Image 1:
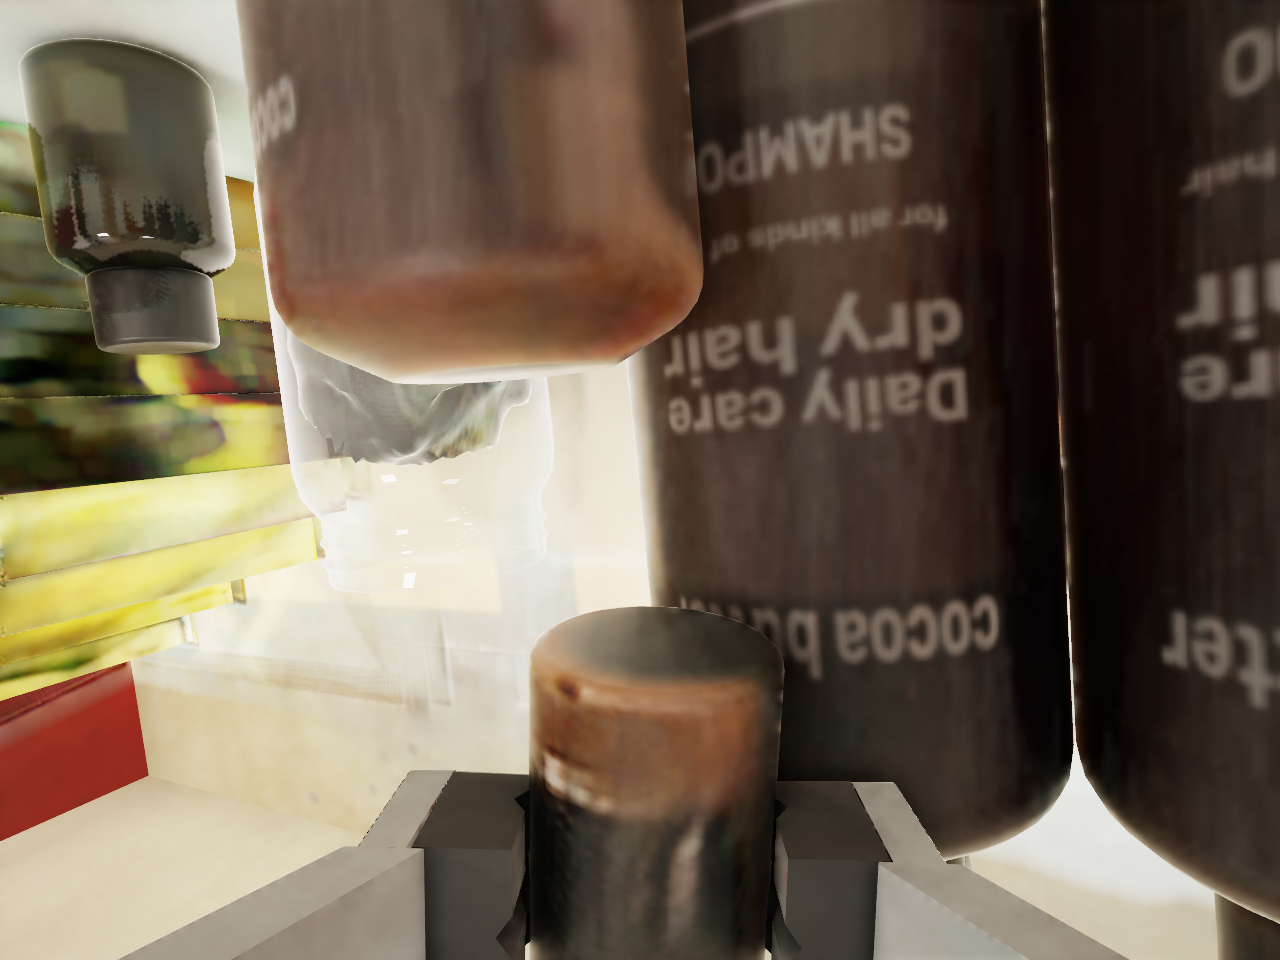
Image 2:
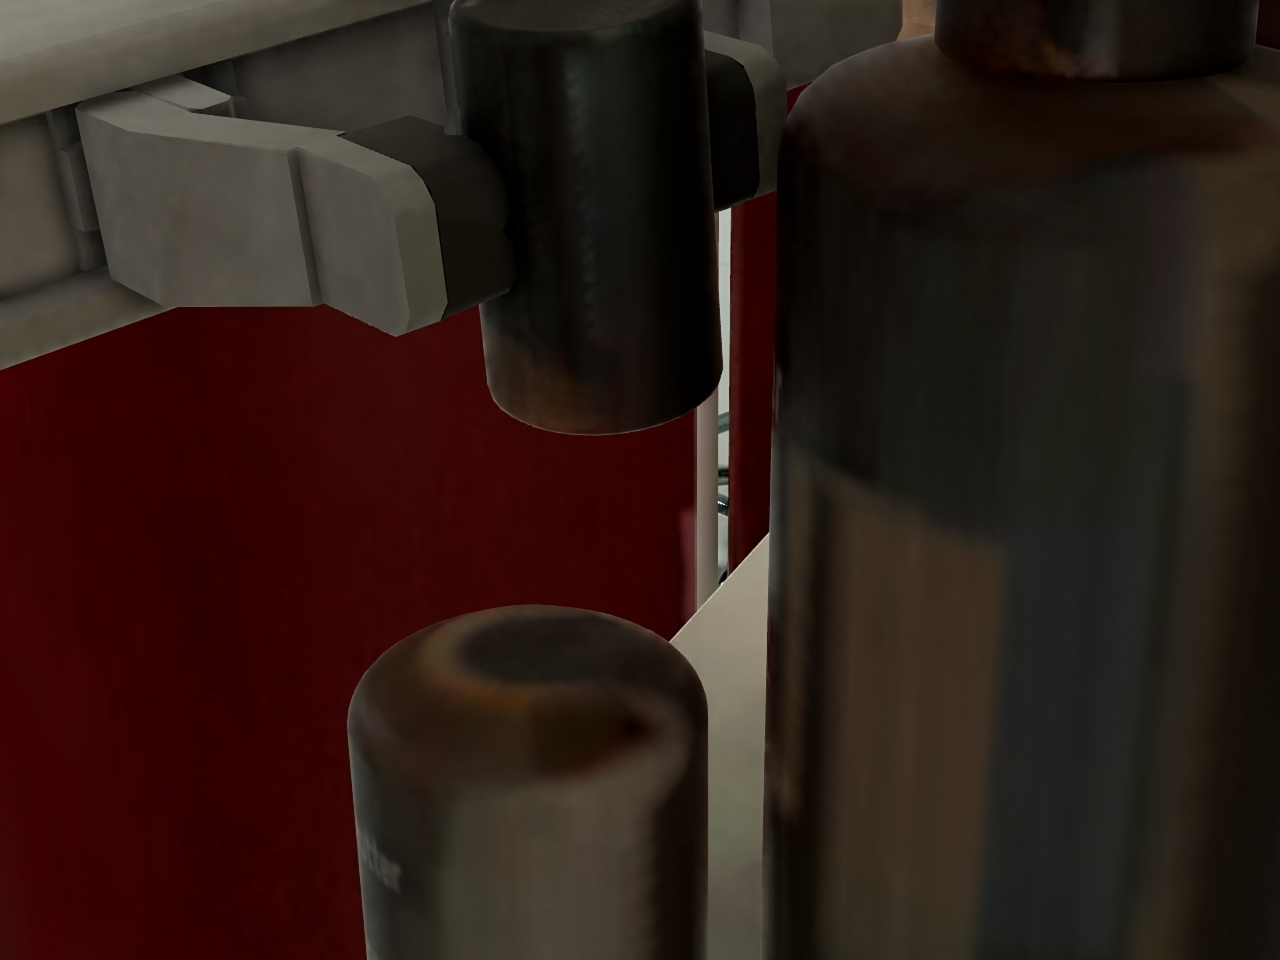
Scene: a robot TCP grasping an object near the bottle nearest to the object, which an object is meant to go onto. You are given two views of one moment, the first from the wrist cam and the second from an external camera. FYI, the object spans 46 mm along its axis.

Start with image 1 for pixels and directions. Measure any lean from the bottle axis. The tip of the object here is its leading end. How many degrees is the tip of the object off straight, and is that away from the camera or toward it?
4°, toward the camera
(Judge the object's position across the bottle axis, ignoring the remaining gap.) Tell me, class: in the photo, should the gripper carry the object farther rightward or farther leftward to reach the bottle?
It should carry it farther leftward.
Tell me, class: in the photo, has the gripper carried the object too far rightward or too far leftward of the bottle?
It has carried it too far rightward.
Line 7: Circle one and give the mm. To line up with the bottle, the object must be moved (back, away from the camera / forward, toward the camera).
Back, away from the camera, 1.9 mm
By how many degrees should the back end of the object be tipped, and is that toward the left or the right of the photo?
7°, toward the right.
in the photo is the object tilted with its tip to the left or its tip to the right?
right
